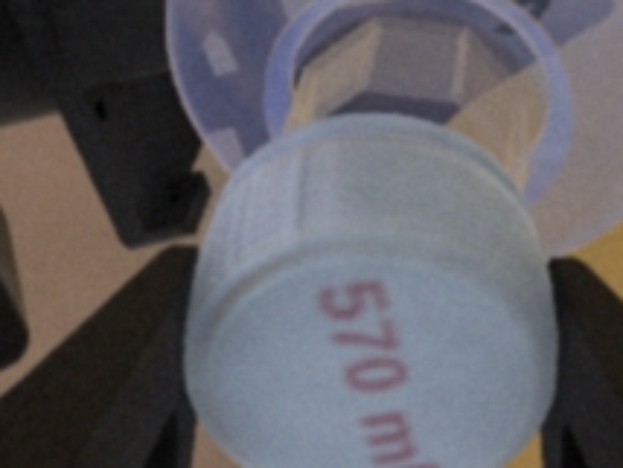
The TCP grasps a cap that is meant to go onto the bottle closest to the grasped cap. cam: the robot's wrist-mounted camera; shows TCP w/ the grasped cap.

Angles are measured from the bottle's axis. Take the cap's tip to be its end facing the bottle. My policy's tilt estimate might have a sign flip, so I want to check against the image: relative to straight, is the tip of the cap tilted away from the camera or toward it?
The tip is tilted toward the camera.
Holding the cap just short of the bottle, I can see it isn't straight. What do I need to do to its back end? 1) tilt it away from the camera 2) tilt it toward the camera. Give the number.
2
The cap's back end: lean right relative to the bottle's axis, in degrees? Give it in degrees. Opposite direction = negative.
7
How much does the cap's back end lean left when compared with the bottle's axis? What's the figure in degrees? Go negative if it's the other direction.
-7
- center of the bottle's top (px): (399, 191)
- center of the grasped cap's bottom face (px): (371, 244)
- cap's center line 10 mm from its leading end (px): (371, 315)
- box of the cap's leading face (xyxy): [211, 109, 534, 363]
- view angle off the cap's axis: 40 deg
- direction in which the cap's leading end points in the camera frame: [0.02, -0.46, 0.89]
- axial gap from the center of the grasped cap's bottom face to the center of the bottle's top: 9.5 mm
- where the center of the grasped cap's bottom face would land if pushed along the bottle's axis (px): (382, 190)
